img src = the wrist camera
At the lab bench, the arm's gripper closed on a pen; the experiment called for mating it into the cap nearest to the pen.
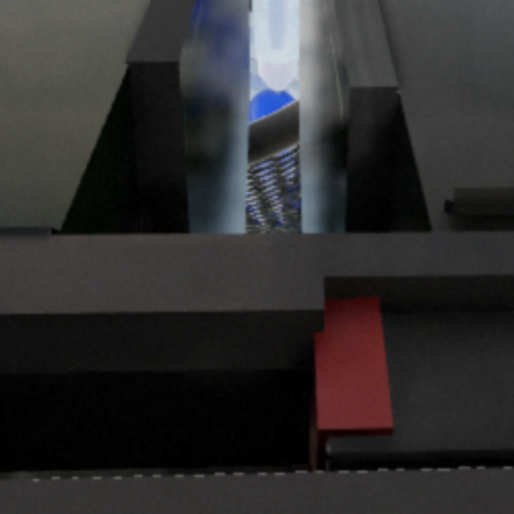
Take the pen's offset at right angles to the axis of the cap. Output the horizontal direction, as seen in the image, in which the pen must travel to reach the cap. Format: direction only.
left

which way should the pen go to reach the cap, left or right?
left

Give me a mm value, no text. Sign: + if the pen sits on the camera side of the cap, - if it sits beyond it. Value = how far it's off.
-2.9
